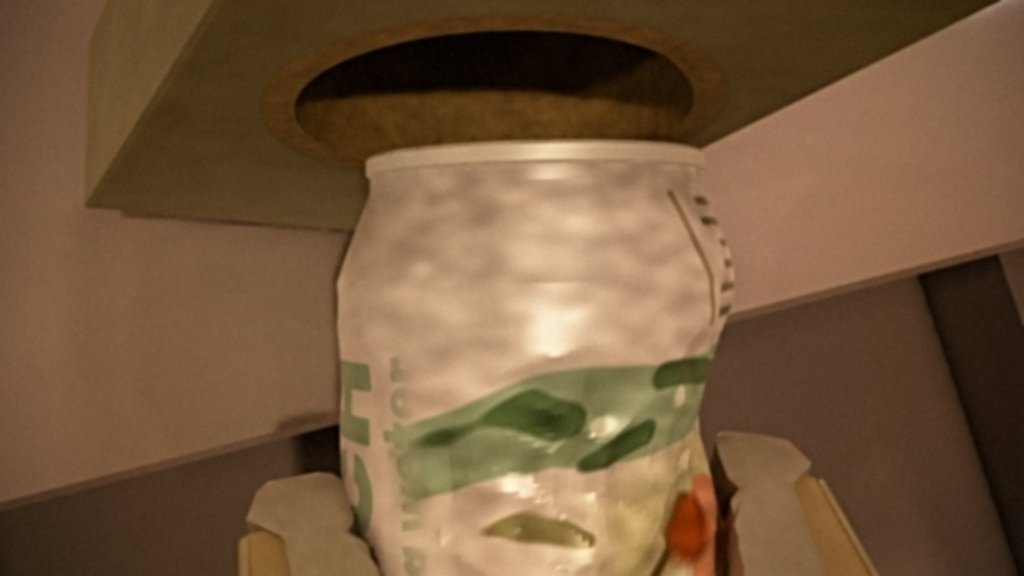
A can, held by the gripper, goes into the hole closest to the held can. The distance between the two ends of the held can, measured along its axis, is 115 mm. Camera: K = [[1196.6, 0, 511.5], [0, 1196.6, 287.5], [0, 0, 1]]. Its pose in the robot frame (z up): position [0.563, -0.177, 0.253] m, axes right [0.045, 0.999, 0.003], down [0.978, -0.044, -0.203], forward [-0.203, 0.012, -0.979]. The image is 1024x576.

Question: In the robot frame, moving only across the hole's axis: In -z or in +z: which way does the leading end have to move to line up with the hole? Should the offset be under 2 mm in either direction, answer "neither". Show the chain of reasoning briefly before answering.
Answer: Move right ≈ -5.7 mm, along [0.00, 1.00, 0.02]
Move away from the camera ≈ 0.7 mm, along [0.00, 0.02, -1.00]
z: -5.7 × 0.02 + 0.7 × -1.0 = -0.8 mm
So: neither

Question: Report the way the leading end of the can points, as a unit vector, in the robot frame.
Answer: [-0.97, 0.02, 0.23]

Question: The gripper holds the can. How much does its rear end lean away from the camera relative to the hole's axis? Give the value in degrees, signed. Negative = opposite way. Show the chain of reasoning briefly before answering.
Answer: If it were straight, the can would be seen about 72° from end-on
It's seen about 85° from end-on
Its rear end leans 85 - 72 = 13° away from the camera, so its leading end points towards the camera
So: +13

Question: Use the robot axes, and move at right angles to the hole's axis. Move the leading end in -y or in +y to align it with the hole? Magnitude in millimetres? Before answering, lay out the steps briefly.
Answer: Move right ≈ -5.7 mm, along [0.00, 1.00, 0.02]
Move away from the camera ≈ 0.7 mm, along [0.00, 0.02, -1.00]
y: -5.7 × 1.0 + 0.7 × 0.02 = -5.7 mm
So: 5.7 mm -y

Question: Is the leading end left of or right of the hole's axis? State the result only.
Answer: Right

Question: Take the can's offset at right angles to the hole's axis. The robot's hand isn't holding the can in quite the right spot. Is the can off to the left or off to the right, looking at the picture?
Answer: It's off to the right.

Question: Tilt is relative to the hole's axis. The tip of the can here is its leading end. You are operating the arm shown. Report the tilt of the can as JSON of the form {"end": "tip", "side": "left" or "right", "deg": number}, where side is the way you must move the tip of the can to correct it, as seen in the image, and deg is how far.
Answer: {"end": "tip", "side": "left", "deg": 2}

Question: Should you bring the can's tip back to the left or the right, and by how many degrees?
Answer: The left, 2°

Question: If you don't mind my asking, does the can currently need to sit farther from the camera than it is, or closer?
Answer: farther

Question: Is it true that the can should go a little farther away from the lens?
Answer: Yes

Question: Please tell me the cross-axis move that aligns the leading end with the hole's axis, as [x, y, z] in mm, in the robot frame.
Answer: [0.0, -5.7, -0.9]

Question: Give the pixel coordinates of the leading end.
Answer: [534, 156]

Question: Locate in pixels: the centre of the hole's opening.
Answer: [497, 113]

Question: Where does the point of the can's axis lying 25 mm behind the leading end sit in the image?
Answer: [537, 309]

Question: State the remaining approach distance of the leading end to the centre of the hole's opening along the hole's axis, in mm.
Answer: 8.0 mm

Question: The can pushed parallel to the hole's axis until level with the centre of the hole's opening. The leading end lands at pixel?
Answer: [532, 110]

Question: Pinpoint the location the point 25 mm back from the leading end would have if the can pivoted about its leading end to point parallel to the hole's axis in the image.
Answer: [542, 306]

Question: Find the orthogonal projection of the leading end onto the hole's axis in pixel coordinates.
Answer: [499, 159]
